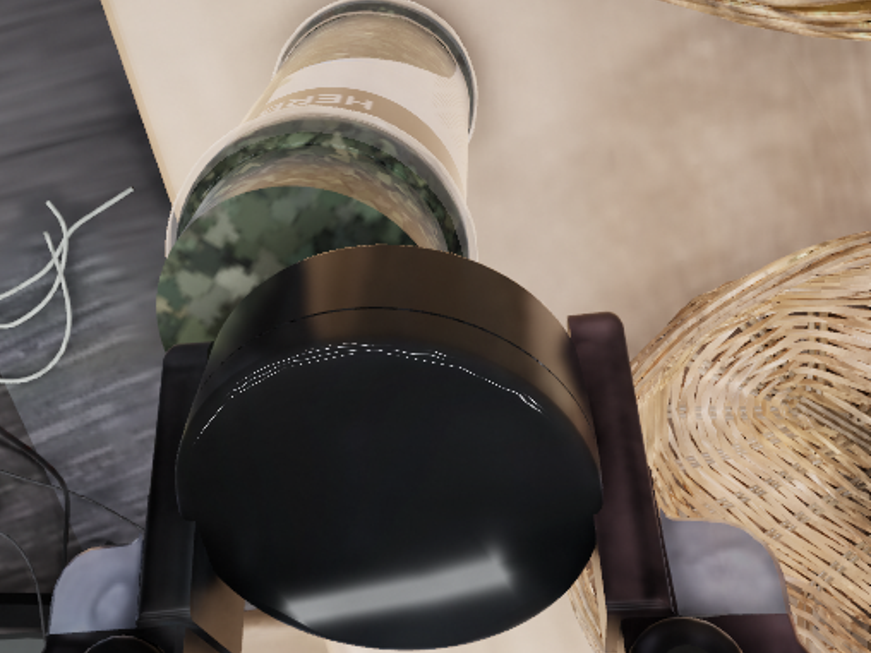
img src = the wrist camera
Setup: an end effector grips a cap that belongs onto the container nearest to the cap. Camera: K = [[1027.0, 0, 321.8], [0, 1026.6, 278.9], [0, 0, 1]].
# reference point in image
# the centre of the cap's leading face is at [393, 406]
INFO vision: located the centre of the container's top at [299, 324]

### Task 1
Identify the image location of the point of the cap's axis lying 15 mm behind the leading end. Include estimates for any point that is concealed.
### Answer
[385, 487]
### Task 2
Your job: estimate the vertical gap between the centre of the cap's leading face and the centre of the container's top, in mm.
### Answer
11.3 mm
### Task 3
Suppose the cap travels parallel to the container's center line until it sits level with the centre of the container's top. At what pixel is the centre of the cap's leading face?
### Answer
[399, 363]
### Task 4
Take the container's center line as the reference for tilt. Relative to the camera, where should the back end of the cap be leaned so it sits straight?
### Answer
Toward the camera
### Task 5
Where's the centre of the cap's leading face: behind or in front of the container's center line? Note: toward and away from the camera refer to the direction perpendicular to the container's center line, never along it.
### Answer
Behind
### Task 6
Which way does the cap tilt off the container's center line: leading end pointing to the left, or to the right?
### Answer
Left
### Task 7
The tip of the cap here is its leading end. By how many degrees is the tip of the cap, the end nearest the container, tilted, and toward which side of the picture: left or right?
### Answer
2° to the left
